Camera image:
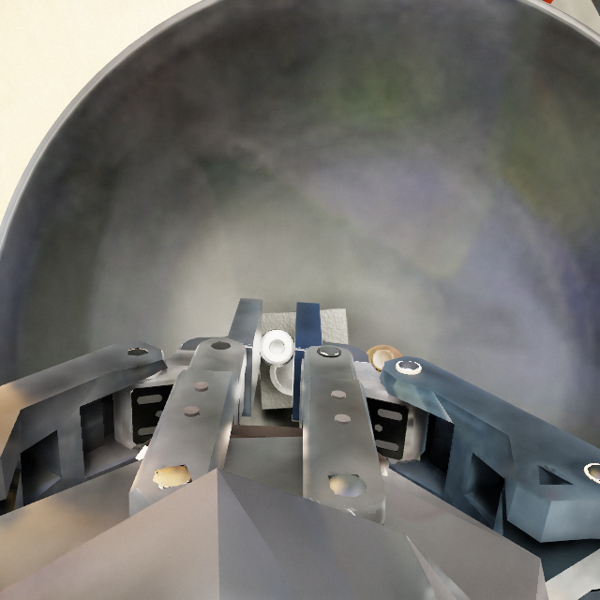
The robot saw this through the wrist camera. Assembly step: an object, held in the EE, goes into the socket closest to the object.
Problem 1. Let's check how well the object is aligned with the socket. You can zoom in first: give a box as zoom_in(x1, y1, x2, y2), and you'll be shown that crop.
zoom_in(220, 300, 330, 410)
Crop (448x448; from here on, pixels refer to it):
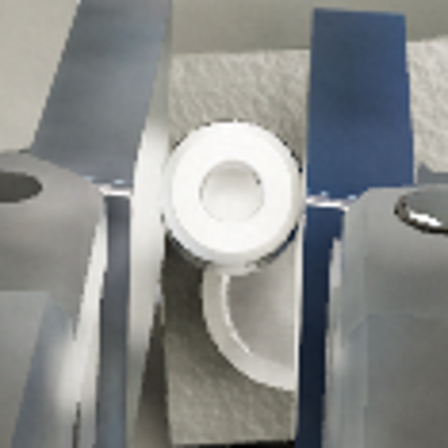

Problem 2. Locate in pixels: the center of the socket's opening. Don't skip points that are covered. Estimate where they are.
(298, 292)

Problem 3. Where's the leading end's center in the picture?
(231, 204)

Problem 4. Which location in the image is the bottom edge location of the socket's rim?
(297, 371)

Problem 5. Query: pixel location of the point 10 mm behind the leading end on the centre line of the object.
(231, 192)

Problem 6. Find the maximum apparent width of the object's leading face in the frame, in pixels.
143 px

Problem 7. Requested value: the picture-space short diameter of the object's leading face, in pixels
141 px

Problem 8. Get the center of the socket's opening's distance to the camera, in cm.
20.0 cm

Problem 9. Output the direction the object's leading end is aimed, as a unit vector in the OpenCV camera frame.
[-0.04, 0.17, 0.99]

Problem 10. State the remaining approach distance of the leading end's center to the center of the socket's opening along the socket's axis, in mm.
Unclear from nearly end-on: roughly 0 to 19 mm. A look from the side would help.

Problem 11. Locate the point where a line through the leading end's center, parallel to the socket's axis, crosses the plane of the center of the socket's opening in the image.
(239, 212)

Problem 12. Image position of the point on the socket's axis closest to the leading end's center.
(292, 287)

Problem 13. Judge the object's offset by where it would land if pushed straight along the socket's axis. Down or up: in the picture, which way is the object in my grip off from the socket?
up

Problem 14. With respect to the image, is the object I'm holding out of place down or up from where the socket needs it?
up

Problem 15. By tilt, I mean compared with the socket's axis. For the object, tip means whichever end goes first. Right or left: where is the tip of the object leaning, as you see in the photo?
left

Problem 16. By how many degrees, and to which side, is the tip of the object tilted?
4.2° to the left
